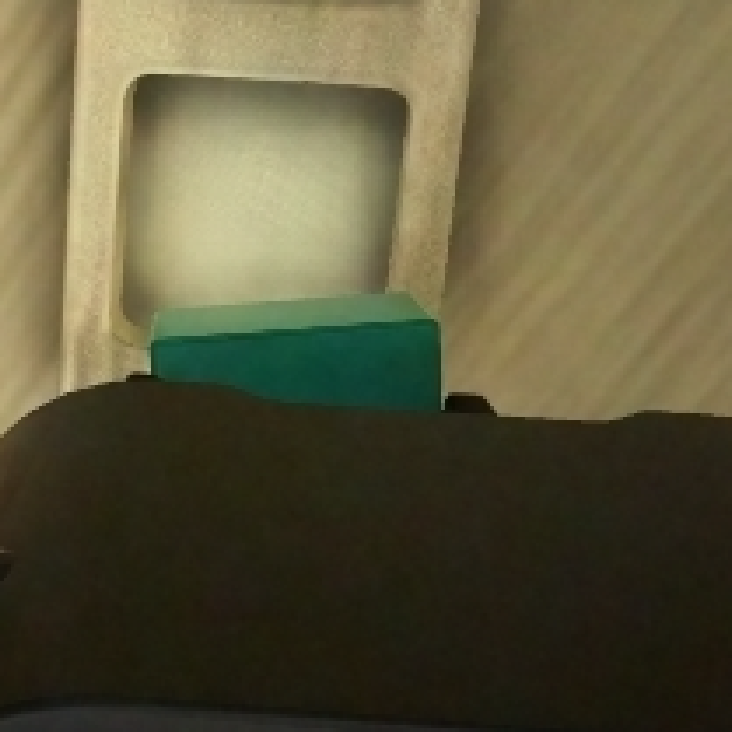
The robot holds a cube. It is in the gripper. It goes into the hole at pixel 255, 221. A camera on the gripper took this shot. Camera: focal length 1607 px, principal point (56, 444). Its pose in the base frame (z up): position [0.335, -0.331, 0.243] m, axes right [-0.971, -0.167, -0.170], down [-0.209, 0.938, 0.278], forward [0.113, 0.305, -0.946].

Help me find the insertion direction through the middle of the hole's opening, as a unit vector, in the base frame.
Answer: [0.00, 0.00, -1.00]
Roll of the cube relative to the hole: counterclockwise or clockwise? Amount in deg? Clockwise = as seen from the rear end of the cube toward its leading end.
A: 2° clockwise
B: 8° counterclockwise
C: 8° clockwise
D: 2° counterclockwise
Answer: B
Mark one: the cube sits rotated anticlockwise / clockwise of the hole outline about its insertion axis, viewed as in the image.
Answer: anticlockwise
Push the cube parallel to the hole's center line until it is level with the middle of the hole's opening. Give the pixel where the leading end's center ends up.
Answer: (293, 380)
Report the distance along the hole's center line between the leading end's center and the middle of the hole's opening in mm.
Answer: Hard to tell from nearly end-on: roughly 8 to 33 mm. A side view would help.
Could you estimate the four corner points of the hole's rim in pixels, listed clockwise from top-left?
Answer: (124, 69), (415, 88), (382, 369), (106, 344)
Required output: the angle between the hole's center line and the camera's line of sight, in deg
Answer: 9
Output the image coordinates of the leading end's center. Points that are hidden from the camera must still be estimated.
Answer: (288, 418)
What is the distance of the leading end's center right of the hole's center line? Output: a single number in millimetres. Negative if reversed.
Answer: 6
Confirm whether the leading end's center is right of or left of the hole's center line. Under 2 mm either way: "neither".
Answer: Right
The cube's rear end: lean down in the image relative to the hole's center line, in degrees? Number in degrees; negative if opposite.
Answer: -3
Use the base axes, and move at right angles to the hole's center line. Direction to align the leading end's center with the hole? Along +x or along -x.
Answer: +x
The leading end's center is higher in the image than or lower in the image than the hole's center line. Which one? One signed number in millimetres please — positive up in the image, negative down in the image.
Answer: -23
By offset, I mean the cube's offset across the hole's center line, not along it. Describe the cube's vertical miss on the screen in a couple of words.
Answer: Too far down
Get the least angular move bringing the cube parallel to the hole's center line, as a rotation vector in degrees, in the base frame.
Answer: [-4, 4, 0]
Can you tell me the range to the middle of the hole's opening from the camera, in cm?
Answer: 23.1 cm
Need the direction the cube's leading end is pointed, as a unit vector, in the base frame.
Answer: [0.08, 0.07, -0.99]
